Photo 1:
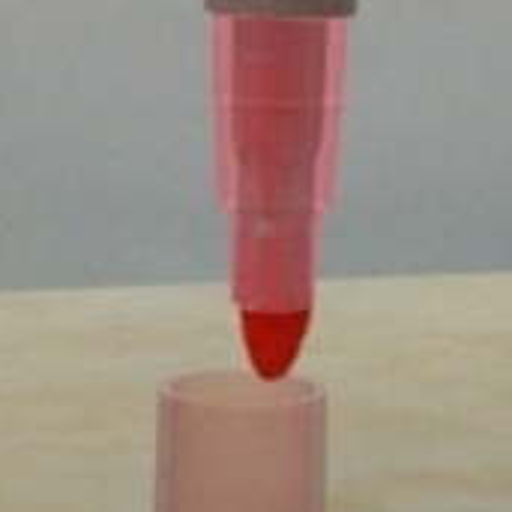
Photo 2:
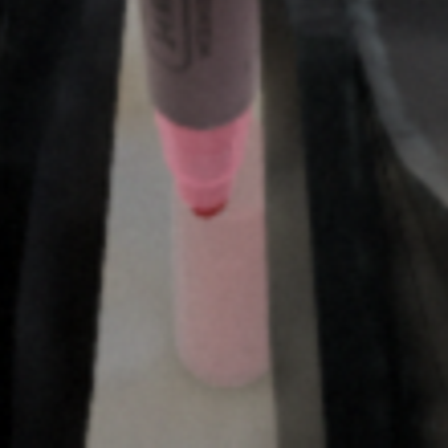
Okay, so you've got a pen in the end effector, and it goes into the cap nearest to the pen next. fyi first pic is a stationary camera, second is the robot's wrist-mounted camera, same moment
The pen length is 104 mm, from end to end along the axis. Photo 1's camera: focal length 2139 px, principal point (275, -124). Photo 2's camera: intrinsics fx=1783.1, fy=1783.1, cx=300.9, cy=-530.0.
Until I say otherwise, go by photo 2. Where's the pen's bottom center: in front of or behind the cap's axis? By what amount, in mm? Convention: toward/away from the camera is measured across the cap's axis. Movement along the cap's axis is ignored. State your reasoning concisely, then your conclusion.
Photo 2: bottom at (205, 208), cap at (229, 164)
Photo 1: bottom at (270, 382), cap at (242, 386)
Let g be the gap along the axis, d the offset away from photo 2's camera, and s the offset to the right in photo 2
s ≈ -2.6 mm
In photo 2 it looks -4.3 mm out along the axis: 0.47 g + 0.88 d + 0.01 s = -4.3
In photo 1 it looks 0.4 mm out along the axis: 0.98 g + 0.16 d + 0.15 s = 0.4
Solving: g = 1.8 mm, d = -5.8 mm
Final answer: 5.8 mm in front
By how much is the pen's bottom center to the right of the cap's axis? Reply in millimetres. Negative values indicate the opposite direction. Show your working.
Bottom at (205, 208), cap at (229, 164)
Gap along the axis ≈ 1.7 mm
Pushed straight in, it lands at (205, 216)
Its miss has a component of 24.8 px to the left
Scale that way ≈ 9.38 px/mm
Offset = 24.8 / 9.38 = 2.6 mm
Final answer: -2.6
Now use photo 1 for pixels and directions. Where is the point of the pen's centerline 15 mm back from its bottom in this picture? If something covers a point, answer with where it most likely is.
(276, 171)
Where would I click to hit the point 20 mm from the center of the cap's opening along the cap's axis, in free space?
(248, 115)
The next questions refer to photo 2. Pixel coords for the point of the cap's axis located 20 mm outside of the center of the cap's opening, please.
(230, 65)
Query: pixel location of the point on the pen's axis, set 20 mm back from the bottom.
(203, 111)
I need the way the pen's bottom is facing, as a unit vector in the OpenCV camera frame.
[-0.03, 0.75, 0.66]
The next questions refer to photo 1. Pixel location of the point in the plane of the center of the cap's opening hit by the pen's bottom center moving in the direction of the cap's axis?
(270, 406)
